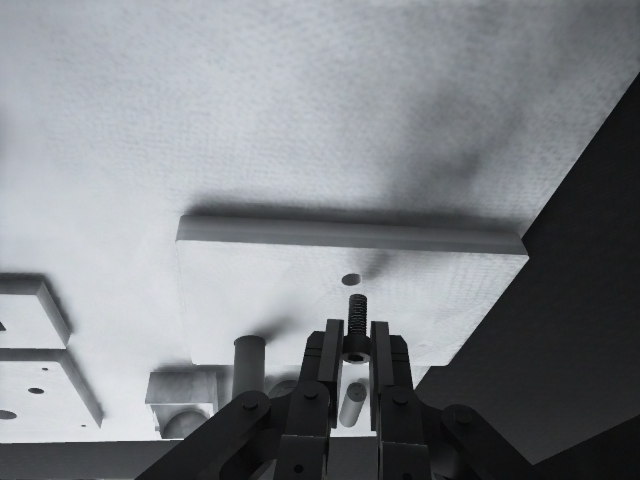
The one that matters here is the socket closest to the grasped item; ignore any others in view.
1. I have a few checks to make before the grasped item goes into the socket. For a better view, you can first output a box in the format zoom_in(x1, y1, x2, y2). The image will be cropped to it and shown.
zoom_in(290, 240, 410, 360)
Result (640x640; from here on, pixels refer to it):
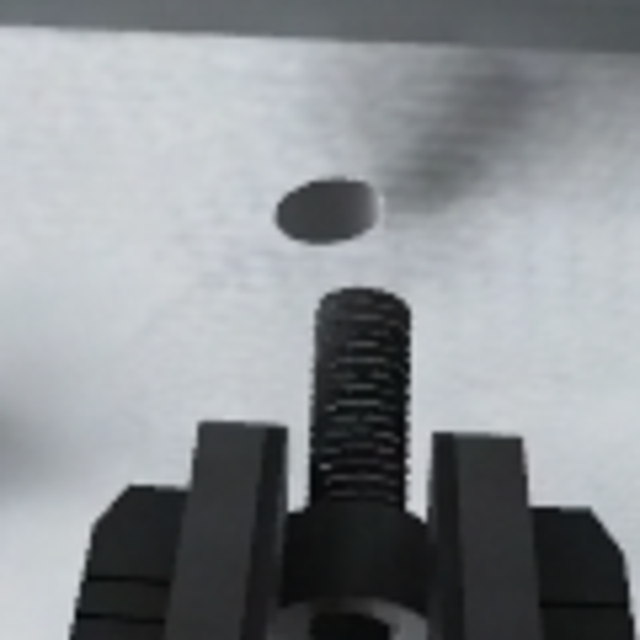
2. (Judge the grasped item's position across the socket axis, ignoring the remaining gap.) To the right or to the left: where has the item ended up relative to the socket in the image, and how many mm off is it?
To the right, 1.6 mm
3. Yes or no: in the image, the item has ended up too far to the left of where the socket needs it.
No
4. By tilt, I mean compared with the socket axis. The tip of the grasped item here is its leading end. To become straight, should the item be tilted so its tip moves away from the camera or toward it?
It should be tilted so its tip moves away from the camera.
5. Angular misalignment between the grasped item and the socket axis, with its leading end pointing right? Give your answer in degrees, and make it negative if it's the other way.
9
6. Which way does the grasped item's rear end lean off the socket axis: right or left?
left
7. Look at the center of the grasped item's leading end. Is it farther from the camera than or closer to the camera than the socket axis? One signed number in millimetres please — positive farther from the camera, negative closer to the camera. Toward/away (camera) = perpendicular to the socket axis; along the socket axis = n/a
2.5
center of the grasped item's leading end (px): (363, 308)
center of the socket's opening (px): (329, 212)
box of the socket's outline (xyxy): [276, 180, 383, 244]
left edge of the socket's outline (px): (276, 219)
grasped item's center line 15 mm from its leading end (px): (357, 475)
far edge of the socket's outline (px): (334, 243)
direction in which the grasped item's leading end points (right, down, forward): [0.08, -0.79, 0.60]
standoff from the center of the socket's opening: 8.2 mm
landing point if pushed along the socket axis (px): (351, 227)
